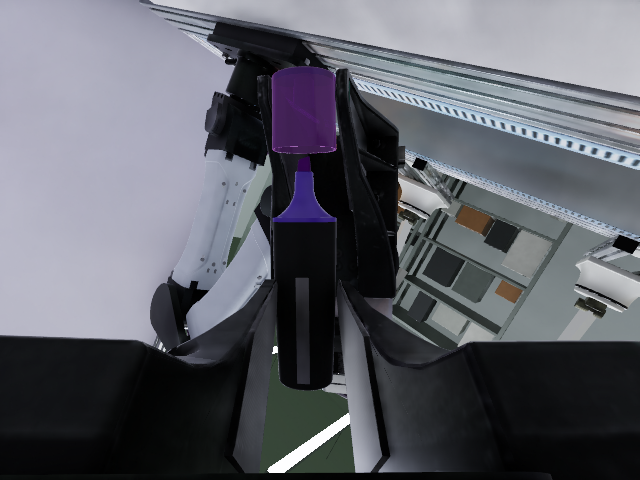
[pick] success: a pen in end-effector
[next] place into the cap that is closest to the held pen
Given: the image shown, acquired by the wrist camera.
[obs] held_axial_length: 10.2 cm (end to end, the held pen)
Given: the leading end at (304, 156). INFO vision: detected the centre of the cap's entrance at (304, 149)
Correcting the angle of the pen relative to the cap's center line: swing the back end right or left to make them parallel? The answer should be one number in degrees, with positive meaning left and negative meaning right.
0.0
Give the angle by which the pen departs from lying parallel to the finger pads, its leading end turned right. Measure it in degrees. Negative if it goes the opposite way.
-0.7
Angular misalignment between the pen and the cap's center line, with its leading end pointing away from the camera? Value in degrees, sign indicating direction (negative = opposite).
-0.9
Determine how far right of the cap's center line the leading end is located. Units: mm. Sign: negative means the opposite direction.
0.0
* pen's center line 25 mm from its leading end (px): (304, 215)
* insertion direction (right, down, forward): [-0.01, -1.00, -0.08]
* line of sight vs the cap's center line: 79.5 degrees
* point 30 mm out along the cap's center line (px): (304, 221)
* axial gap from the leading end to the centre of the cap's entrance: 2.4 mm
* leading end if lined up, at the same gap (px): (304, 155)
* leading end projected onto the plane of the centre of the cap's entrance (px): (304, 150)
